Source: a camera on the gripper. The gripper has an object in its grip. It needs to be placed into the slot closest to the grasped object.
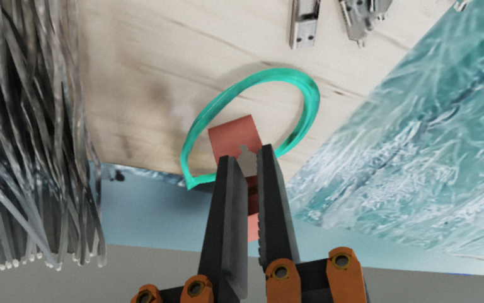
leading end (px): [254, 177]
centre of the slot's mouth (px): [254, 189]
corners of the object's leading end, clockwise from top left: [243, 177], [267, 172], [266, 178], [242, 182]
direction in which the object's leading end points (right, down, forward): [0.33, 0.77, 0.55]
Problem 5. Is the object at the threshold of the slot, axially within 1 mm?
no
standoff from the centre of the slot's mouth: 13.2 mm
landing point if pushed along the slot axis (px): [259, 191]
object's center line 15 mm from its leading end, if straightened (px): [248, 160]
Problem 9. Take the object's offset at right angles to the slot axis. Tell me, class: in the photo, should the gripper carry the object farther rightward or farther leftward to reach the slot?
It should carry it farther leftward.
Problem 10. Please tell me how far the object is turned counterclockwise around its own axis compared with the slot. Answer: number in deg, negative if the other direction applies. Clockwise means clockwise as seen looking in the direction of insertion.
-17
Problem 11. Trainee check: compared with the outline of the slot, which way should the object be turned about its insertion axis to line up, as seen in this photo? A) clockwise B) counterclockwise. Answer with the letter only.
B
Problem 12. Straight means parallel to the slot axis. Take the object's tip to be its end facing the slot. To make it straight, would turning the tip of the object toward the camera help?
No
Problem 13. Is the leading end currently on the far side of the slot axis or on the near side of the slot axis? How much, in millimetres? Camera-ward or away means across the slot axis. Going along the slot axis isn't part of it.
near side, 2.0 mm
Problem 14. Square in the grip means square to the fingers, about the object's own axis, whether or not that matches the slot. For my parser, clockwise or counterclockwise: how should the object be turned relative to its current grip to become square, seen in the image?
counterclockwise
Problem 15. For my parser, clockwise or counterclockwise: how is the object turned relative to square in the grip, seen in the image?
clockwise
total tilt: 18°
